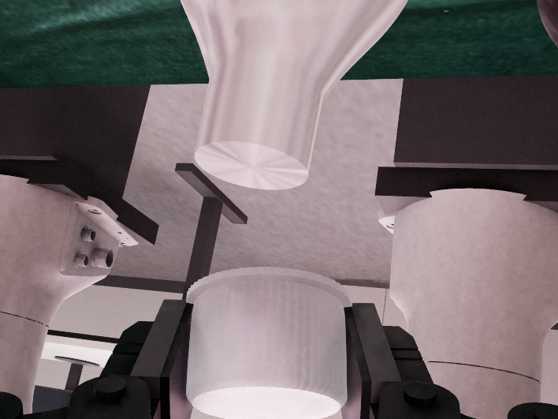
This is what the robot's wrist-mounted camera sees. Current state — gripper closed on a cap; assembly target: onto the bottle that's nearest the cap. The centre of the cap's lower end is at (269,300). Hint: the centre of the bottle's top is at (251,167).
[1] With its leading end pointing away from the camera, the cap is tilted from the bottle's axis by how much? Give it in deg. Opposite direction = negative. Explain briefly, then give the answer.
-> If it were straight, the cap would be seen about 79° from end-on
It's seen about 69° from end-on
Its rear end leans 79 - 69 = 10° toward the camera, so its leading end points away from the camera
Final answer: 10

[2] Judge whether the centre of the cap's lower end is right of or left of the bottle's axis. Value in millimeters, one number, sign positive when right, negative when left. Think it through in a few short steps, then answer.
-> Leading end at (269,300), bottle at (251,167)
Gap along the axis ≈ 29.1 mm
Pushed straight on, it lands at (290,173)
Its miss has a component of 40.0 px right
Scale that way ≈ 4.45 px/mm
Offset = 40.0 / 4.45 = 9.0 mm
Final answer: 9.0

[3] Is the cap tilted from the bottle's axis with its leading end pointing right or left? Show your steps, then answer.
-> Leading end at (269,300)
20 mm back along its center line: (266,396)
If it were straight, that would be at (252,397)
The difference has a component of 12.7 px right
At about 5.02 px/mm, that's 12.7 / 5.02 = 2.5 mm
Its rear end leans asin(2.5 / 20) = 7° that way, so its leading end points left
Final answer: Left

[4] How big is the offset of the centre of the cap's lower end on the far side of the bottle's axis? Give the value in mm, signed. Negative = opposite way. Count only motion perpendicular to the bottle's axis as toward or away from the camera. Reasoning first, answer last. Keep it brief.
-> Leading end at (269,300), bottle at (251,167)
Gap along the axis ≈ 29.1 mm
Pushed straight on, it lands at (290,173)
Its miss has a component of 1.5 px toward the camera
Scale that way ≈ 1.63 px/mm
Offset = 1.5 / 1.63 = 0.9 mm
Final answer: -0.9
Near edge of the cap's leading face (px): (275,266)
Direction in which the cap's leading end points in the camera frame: [0.03, -0.87, 0.50]
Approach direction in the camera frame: [0.17, -0.93, 0.33]
